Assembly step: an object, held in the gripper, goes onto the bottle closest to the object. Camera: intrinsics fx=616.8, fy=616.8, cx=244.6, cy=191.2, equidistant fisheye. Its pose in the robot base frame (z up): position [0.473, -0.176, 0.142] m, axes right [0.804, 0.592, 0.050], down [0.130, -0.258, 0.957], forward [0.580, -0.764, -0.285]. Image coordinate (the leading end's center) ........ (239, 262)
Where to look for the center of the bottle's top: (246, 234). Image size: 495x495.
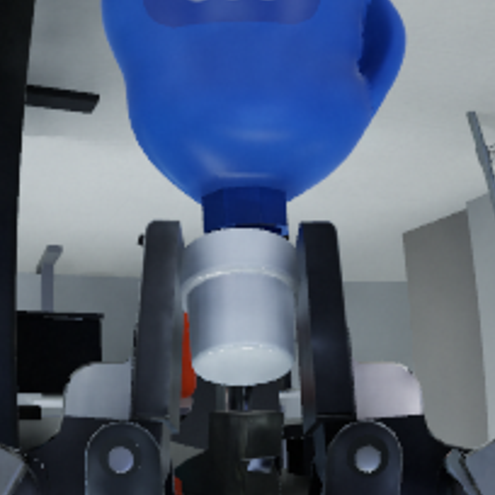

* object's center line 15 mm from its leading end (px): (242, 326)
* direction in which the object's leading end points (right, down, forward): [-0.05, -0.76, 0.64]
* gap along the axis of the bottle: 7.8 mm
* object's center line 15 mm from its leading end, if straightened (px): (242, 335)
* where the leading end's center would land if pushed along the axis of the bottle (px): (237, 225)

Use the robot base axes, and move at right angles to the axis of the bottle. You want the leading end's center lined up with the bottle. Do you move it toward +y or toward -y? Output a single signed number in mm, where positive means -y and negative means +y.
5.5

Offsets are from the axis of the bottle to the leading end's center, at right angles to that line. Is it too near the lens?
Yes

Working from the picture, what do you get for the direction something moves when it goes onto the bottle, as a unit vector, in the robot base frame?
[0.00, 0.00, -1.00]

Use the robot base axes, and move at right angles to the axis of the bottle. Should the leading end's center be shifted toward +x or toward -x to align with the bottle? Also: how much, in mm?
+x, 6.5 mm

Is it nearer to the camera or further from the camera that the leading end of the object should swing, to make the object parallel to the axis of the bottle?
nearer

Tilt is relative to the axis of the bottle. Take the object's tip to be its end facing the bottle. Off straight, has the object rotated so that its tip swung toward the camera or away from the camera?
Away from the camera

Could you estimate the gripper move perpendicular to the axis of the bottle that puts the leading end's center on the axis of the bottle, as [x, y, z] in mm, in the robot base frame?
[6.5, -5.5, 0.0]

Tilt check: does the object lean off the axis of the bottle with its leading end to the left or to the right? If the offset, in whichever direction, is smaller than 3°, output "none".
none
